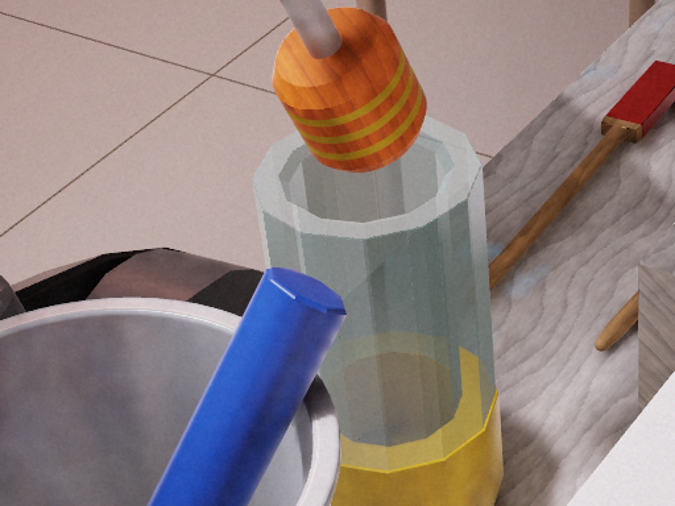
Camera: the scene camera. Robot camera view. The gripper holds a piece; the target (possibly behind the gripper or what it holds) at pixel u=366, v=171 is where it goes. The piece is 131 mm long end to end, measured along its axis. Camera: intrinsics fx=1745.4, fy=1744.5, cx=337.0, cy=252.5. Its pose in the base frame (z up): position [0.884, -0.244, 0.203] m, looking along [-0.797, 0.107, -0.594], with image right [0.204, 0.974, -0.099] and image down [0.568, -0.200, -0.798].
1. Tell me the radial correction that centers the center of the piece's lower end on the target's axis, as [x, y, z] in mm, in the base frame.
[3.5, -2.9, 0.0]
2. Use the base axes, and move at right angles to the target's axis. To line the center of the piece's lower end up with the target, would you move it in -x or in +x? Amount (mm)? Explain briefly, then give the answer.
Move right ≈ -2.3 mm, along [0.16, 0.99, 0.00]
Move away from the camera ≈ -3.9 mm, along [-0.99, 0.16, 0.00]
x: -2.3 × 0.16 + -3.9 × -0.99 = 3.5 mm
So: +x, 3.5 mm
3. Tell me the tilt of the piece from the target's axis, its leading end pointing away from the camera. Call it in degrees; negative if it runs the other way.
12
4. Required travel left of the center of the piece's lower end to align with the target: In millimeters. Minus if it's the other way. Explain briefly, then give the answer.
Leading end at [373, 133], target at [366, 171]
Gap along the axis ≈ 6.4 mm
Pushed straight in, it lands at [376, 159]
Its miss has a component of 11.1 px right
Scale that way ≈ 4.87 px/mm
Offset = 11.1 / 4.87 = 2.3 mm
So: 2.3
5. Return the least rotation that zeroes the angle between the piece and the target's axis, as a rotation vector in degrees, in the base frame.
[-19, -8, 0]
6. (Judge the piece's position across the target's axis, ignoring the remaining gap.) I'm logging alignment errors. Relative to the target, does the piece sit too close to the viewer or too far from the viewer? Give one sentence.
It sits too far from the viewer.
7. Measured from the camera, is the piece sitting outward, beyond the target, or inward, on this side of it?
Outward
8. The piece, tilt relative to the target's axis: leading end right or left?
Right
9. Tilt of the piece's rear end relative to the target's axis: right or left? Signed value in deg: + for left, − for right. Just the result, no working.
17
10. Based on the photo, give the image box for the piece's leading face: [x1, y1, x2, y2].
[321, 91, 425, 176]
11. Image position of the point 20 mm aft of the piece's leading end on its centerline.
[336, 66]
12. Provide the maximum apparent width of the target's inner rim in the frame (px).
170 px
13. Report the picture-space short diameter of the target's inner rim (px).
94 px
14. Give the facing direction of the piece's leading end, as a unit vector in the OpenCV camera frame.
[0.37, 0.60, 0.70]
